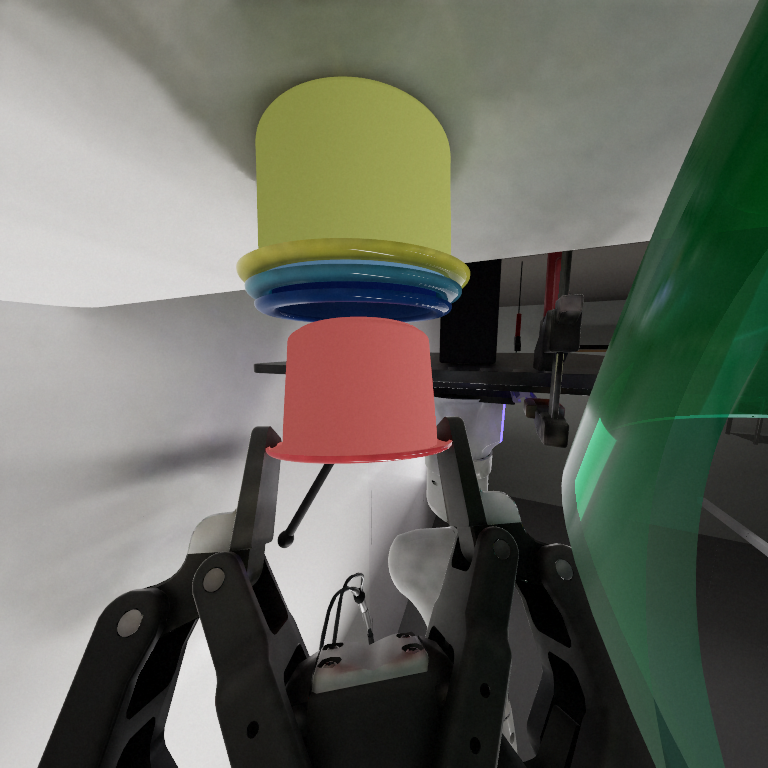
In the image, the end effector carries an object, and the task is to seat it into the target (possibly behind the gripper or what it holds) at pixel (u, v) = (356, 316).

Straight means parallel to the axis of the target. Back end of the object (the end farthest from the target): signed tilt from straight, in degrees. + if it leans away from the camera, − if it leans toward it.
-14°

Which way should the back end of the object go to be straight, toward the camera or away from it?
Away from the camera, by 14°.

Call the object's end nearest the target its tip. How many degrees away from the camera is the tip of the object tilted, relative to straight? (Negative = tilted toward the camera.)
14°

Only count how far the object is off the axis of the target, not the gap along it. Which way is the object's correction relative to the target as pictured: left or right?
Left

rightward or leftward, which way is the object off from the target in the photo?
rightward

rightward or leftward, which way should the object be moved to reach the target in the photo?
leftward
